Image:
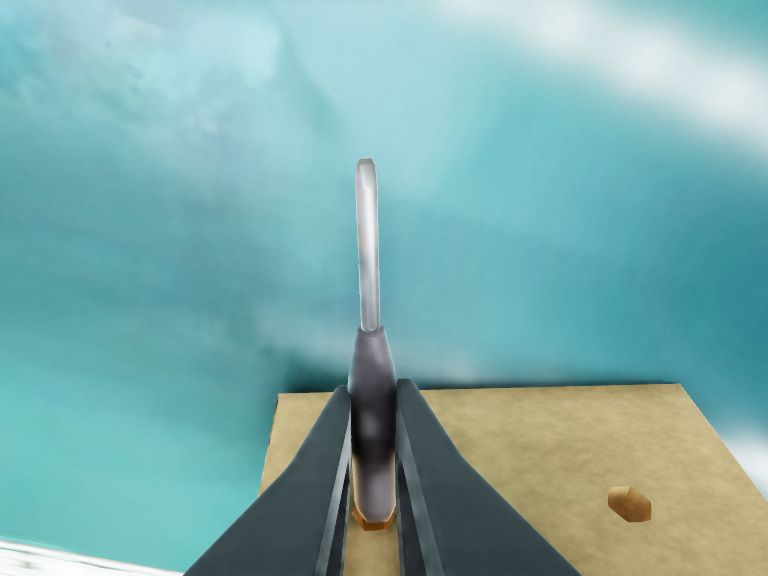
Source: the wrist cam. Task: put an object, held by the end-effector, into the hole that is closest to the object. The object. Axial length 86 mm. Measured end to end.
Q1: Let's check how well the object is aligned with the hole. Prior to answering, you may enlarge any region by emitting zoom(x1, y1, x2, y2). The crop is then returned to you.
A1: zoom(300, 370, 480, 550)
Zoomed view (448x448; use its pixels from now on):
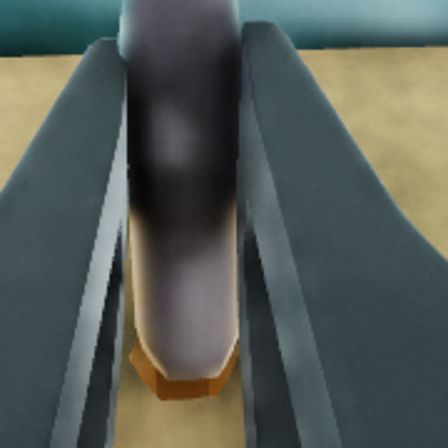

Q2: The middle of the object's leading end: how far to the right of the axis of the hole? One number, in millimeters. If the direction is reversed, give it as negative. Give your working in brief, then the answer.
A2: Leading end at (190, 349), hole at (184, 352)
Gap along the axis ≈ 0.6 mm
Pushed straight in, it lands at (190, 353)
Its miss has a component of 5.3 px to the right
Scale that way ≈ 10.18 px/mm
Offset = 5.3 / 10.18 = 0.5 mm
=> 0.5

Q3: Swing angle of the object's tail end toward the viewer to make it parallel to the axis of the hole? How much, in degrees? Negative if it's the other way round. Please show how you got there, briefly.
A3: Leading end at (190, 349)
30 mm back along its center line: (183, 117)
If it were straight, that would be at (186, 133)
The difference has a component of 17.1 px away from the viewer
At about 8.71 px/mm, that's 17.1 / 8.71 = 2.0 mm
Its tail end leans asin(2.0 / 30) = 4° that way, so its leading end points toward the viewer
=> 4
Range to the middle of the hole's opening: 13.8 cm
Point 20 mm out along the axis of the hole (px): (182, 215)
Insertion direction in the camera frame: [0.00, 0.85, 0.53]
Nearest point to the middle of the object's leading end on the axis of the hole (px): (184, 348)
